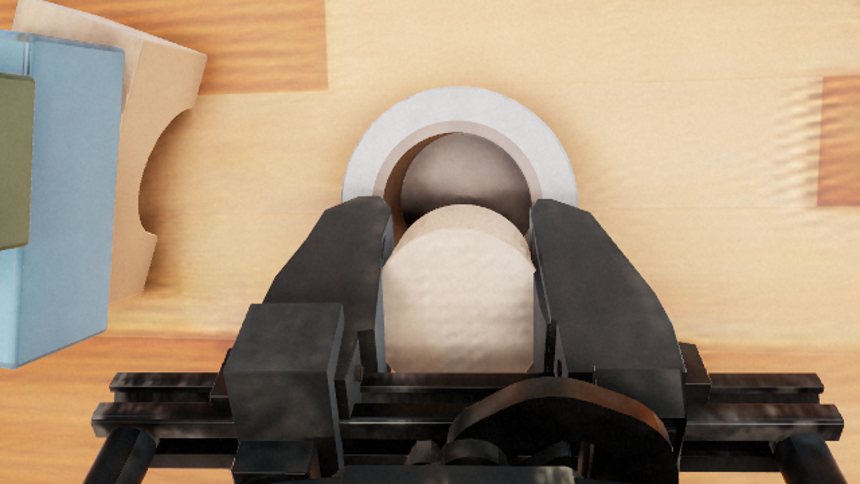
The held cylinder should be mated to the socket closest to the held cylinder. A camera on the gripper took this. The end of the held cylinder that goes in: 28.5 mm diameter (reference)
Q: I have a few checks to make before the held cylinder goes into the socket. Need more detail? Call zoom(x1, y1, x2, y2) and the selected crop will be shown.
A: zoom(240, 20, 650, 430)
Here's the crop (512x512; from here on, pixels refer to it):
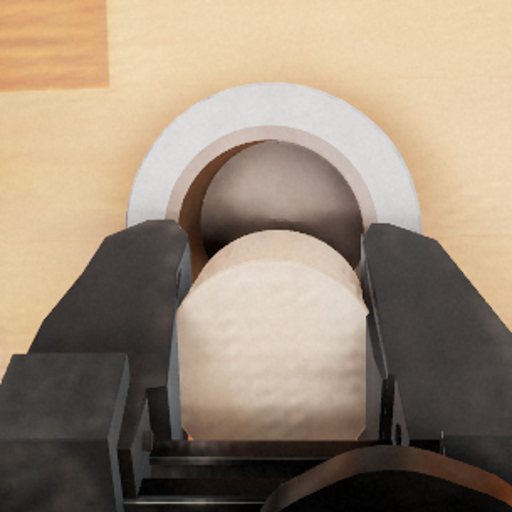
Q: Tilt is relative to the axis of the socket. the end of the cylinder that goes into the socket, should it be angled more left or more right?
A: right
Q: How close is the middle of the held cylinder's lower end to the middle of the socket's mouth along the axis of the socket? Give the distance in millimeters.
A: Hard to tell from nearly end-on: probably 0 to 8 mm. A look from the side would help.
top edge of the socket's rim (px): (269, 139)
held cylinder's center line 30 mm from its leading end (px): (270, 365)
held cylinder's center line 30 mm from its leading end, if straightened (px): (248, 361)
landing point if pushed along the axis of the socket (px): (280, 314)
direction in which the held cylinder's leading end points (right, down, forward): [0.07, -0.16, 0.99]
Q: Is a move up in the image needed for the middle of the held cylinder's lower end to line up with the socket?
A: yes
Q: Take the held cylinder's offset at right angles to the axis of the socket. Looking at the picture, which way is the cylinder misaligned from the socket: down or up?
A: Down
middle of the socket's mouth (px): (269, 234)
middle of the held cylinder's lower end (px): (277, 318)
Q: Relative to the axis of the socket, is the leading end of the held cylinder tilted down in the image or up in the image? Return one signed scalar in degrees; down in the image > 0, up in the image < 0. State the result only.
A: -1
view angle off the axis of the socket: 9 deg
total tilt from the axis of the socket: 5 deg
